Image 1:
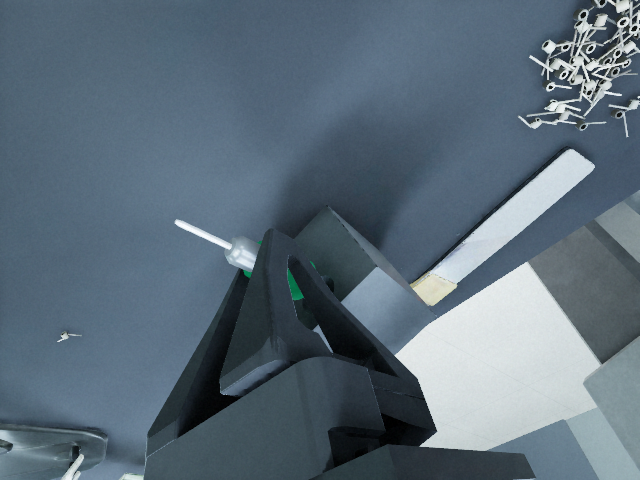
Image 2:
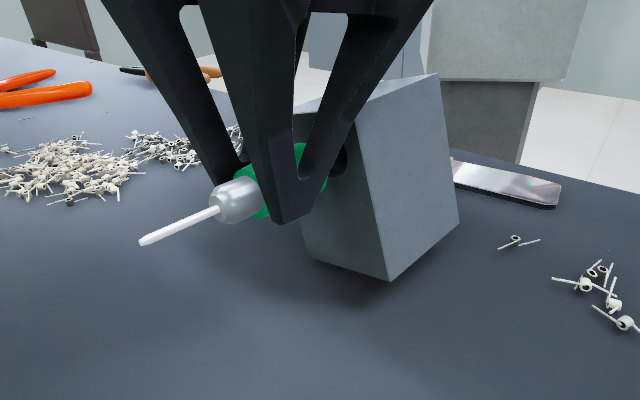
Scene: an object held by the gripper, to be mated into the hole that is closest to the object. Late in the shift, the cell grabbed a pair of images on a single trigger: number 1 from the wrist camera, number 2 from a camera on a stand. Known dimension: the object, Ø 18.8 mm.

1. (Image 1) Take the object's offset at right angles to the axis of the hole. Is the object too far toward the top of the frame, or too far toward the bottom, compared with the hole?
Too far toward the top

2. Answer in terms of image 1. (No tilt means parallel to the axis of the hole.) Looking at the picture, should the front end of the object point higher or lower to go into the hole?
lower

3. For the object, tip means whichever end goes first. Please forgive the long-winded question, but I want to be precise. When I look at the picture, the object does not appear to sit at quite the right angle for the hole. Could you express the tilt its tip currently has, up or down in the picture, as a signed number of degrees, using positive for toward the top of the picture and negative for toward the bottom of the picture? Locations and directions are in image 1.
+7°

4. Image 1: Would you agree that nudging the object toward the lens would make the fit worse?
No

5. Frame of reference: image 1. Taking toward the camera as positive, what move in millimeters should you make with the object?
2 mm

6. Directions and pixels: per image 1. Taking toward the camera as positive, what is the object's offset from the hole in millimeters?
-2 mm
